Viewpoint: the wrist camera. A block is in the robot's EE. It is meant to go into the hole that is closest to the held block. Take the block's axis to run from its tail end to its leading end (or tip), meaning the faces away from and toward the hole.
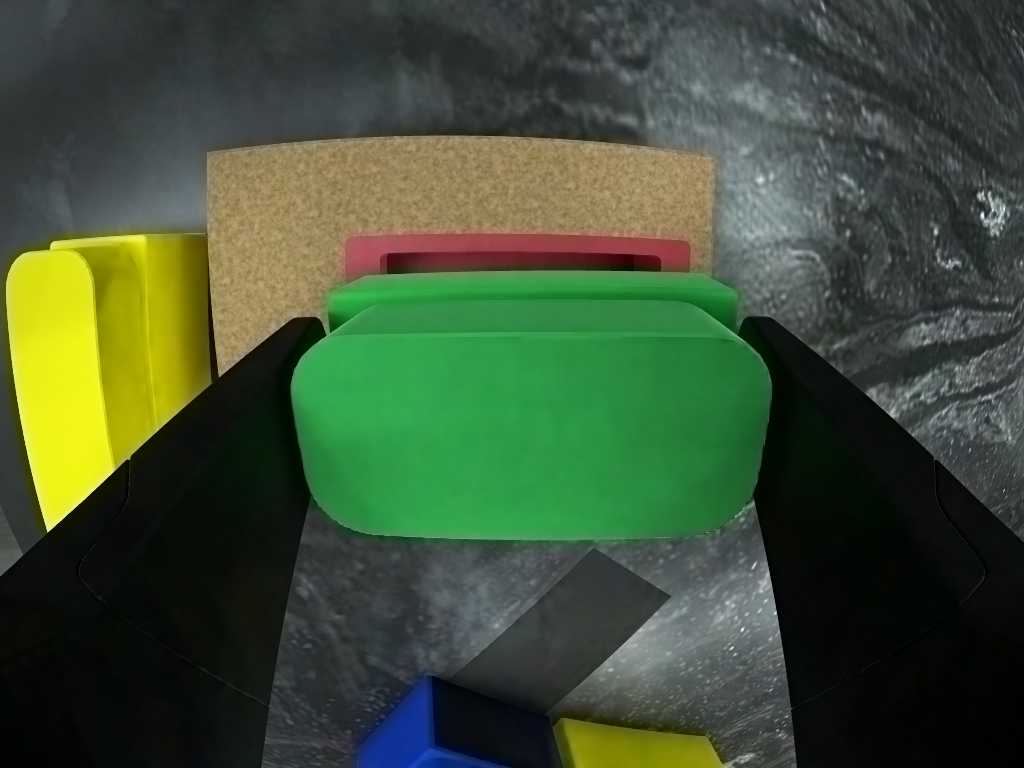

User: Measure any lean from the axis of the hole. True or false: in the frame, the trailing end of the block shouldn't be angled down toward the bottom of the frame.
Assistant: True

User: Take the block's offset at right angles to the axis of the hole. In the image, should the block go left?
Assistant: No

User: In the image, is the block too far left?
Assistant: Yes

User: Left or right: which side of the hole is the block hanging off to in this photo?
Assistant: left

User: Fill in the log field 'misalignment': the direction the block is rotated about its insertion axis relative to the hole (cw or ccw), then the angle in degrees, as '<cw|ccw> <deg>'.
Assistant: ccw 1.8

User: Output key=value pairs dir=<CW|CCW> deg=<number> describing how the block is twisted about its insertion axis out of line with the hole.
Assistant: dir=CCW deg=1.8

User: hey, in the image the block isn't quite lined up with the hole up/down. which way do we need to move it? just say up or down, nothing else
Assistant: up

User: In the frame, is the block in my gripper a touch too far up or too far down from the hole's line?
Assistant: down

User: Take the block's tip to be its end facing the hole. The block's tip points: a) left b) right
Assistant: b
